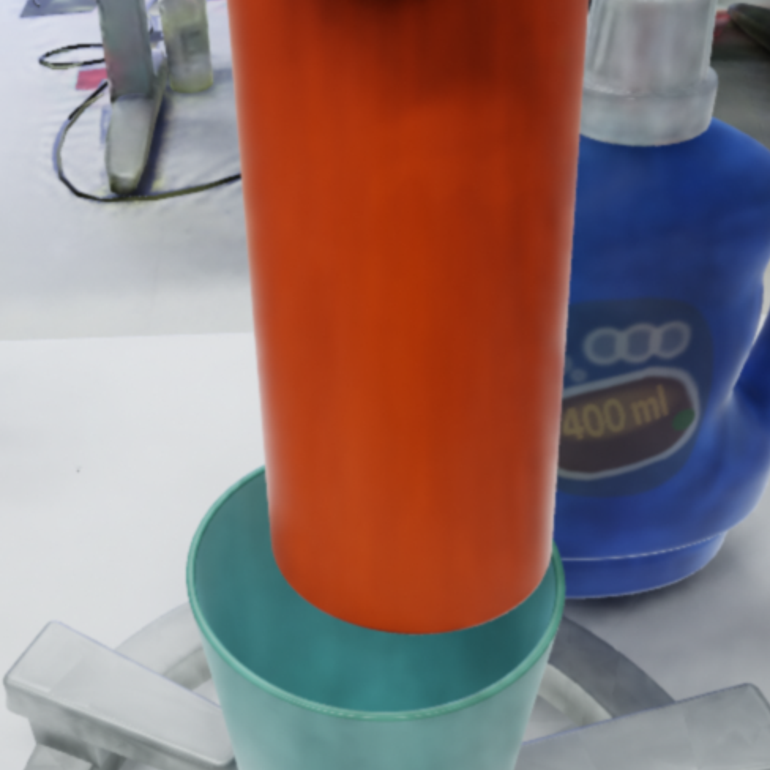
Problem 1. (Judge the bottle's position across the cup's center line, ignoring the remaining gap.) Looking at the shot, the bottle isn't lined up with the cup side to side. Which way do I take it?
Left
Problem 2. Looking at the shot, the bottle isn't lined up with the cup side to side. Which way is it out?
Right
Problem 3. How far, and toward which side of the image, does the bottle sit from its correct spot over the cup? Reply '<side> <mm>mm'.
right 4.8mm
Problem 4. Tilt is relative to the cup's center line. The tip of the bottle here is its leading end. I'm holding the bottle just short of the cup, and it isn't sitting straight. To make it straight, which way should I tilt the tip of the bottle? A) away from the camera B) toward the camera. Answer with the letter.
A
